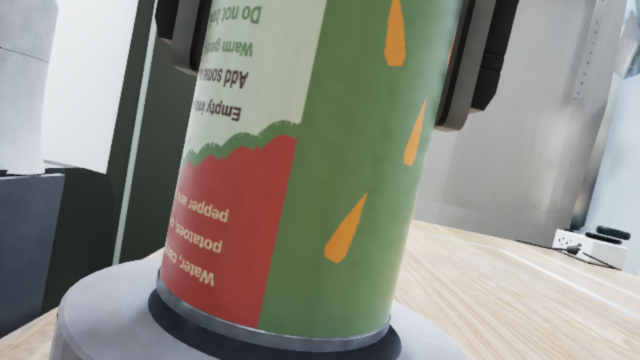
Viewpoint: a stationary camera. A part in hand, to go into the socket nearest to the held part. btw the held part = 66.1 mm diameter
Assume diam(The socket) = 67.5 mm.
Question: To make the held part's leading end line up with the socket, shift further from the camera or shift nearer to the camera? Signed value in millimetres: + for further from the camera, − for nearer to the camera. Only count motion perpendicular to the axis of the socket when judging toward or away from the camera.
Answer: -7

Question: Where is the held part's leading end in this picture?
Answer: (275, 294)

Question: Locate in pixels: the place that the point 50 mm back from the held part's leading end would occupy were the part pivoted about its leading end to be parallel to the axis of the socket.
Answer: (311, 124)

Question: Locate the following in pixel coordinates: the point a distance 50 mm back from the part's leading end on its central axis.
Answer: (312, 124)

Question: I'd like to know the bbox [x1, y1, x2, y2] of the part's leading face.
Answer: [155, 257, 388, 352]

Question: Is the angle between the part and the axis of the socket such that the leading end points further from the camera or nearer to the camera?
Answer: Further

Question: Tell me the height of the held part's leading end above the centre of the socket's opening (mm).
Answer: 2 mm

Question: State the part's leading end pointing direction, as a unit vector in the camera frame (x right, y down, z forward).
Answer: [-0.21, 0.97, 0.07]

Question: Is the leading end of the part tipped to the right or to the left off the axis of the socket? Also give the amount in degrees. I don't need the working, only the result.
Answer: 0°

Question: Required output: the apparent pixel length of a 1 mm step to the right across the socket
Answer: 3.7

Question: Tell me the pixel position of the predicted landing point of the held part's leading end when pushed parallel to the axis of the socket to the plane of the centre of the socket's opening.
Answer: (274, 302)
